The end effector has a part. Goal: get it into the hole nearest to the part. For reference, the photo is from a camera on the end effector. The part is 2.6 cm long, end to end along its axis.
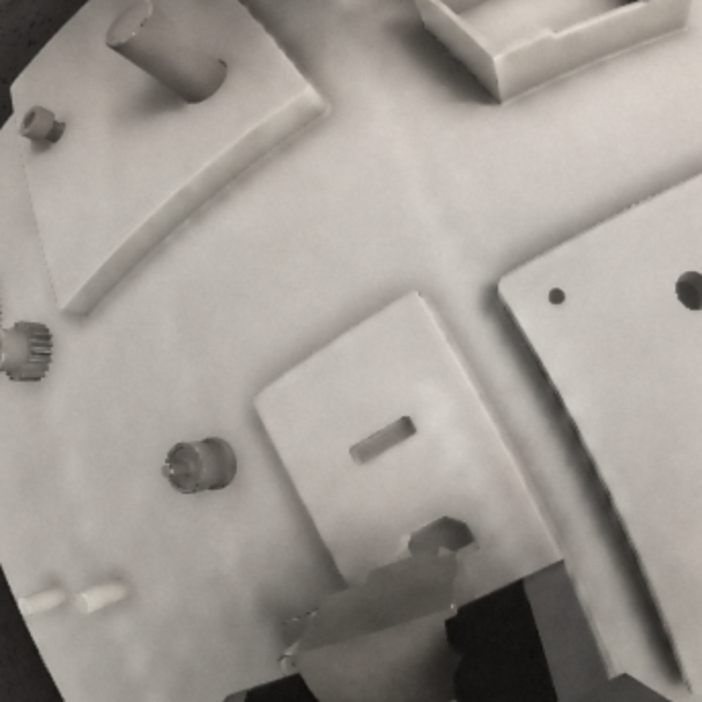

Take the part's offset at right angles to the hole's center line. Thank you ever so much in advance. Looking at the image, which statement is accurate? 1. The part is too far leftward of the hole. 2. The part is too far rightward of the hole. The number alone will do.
2
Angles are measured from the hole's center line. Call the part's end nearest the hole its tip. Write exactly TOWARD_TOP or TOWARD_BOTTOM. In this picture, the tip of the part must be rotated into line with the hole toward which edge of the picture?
TOWARD_BOTTOM
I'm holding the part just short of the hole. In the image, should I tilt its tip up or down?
Down
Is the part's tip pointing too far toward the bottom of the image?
No
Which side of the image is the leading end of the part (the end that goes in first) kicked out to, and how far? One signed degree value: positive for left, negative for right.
7°
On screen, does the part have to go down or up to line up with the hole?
Down
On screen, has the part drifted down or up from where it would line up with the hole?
Up
